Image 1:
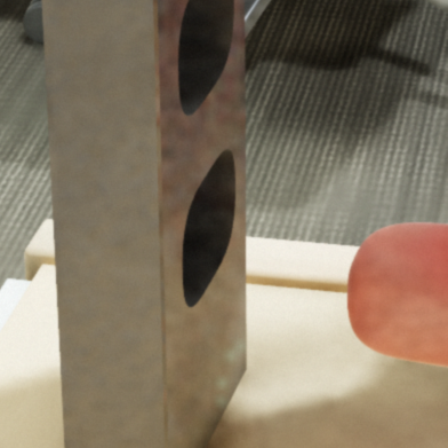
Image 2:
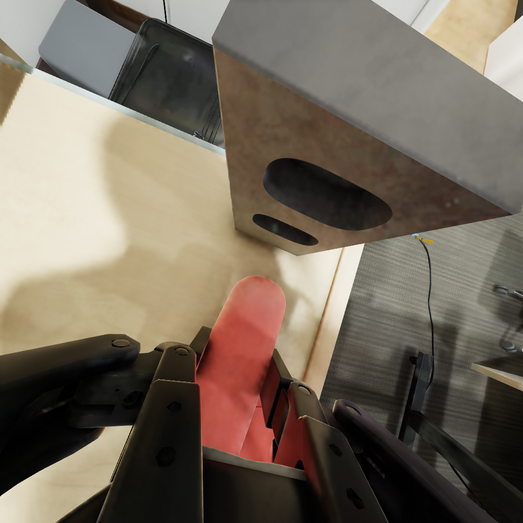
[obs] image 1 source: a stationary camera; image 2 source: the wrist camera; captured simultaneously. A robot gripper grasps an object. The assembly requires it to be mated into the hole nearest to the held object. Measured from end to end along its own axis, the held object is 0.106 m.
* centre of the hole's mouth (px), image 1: (209, 226)
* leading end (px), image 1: (349, 282)
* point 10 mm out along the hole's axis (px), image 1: (257, 232)
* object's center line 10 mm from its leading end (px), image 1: (399, 288)
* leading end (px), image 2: (266, 278)
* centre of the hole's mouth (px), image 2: (284, 231)
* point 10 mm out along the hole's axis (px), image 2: (278, 247)
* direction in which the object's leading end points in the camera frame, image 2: [0.37, -0.93, 0.09]
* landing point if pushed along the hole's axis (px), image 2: (283, 236)
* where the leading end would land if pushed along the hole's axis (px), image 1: (213, 265)
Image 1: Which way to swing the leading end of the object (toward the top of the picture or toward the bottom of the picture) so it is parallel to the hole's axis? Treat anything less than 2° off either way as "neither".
neither
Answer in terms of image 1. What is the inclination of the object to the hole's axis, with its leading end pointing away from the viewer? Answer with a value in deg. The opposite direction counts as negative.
0
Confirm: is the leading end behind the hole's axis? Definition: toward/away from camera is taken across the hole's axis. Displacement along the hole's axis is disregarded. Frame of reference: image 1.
yes
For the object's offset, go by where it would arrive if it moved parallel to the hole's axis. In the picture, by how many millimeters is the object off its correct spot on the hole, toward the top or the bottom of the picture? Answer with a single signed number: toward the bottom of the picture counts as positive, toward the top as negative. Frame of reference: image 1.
+8 mm
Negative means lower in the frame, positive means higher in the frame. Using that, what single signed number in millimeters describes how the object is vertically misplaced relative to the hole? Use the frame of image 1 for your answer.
-8 mm
